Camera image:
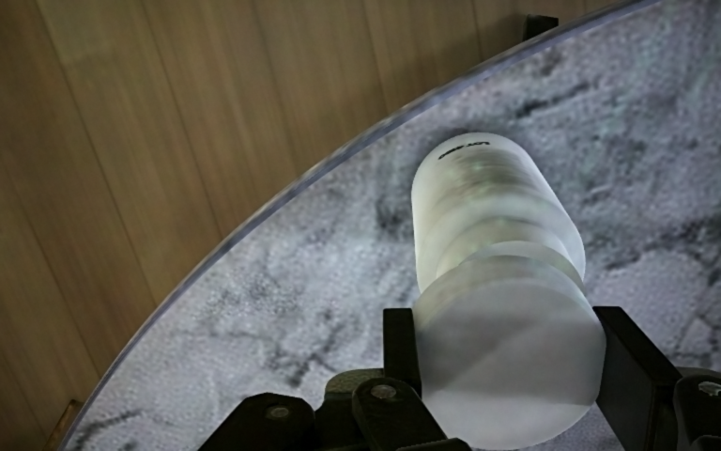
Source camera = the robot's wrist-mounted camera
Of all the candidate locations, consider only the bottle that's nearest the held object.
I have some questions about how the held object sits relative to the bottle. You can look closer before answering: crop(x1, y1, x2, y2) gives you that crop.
crop(290, 41, 700, 451)
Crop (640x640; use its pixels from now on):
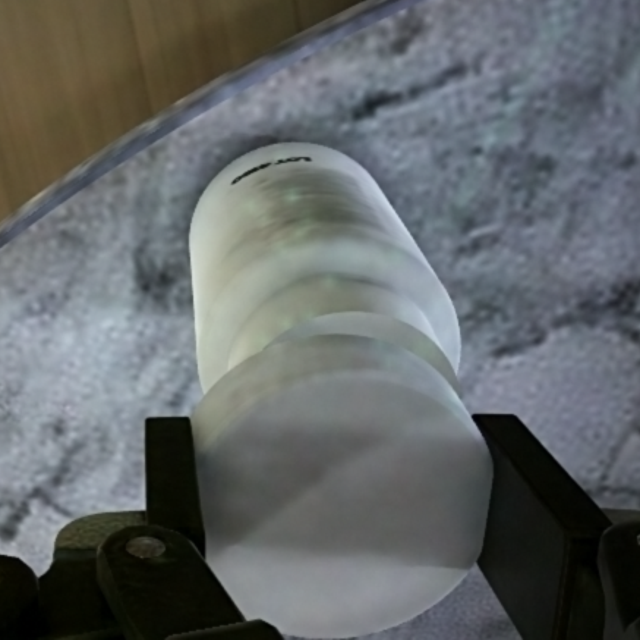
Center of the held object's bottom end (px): (323, 468)
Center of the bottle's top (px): (346, 414)
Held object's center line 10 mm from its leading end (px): (336, 502)
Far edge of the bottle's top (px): (372, 506)
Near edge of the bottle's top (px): (317, 315)
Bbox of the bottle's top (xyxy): [232, 312, 462, 510]
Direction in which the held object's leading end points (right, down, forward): [0.00, -0.36, 0.93]
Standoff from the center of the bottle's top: 23 mm
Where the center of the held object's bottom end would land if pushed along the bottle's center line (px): (305, 397)
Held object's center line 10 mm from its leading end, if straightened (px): (333, 504)
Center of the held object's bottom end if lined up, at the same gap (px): (369, 487)
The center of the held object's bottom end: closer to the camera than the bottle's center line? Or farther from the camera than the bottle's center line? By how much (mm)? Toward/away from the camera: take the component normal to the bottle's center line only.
6 mm closer
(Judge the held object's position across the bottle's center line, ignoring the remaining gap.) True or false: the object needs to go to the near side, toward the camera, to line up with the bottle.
False
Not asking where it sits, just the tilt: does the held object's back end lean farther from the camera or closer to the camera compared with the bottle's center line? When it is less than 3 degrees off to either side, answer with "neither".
neither
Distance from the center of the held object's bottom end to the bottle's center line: 8 mm
